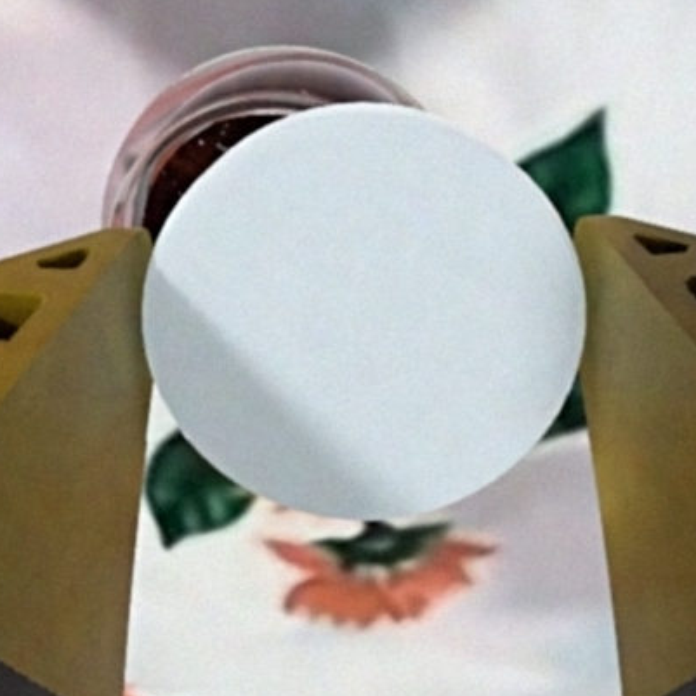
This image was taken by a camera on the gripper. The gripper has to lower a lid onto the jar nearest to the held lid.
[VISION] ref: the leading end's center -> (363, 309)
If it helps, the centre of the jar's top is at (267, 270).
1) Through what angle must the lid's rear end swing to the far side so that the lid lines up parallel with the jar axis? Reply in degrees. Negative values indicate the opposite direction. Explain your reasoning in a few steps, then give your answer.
If it were straight, the lid would be seen about 20° from end-on
It's seen about 19° from end-on
Its rear end leans 20 - 19 = 1° to the near side, so its leading end points to the far side
Answer: 1

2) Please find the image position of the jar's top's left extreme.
(104, 227)

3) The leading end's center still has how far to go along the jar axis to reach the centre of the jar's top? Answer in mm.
9.7 mm

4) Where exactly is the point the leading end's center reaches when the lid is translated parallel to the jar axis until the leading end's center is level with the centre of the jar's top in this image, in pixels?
(364, 288)
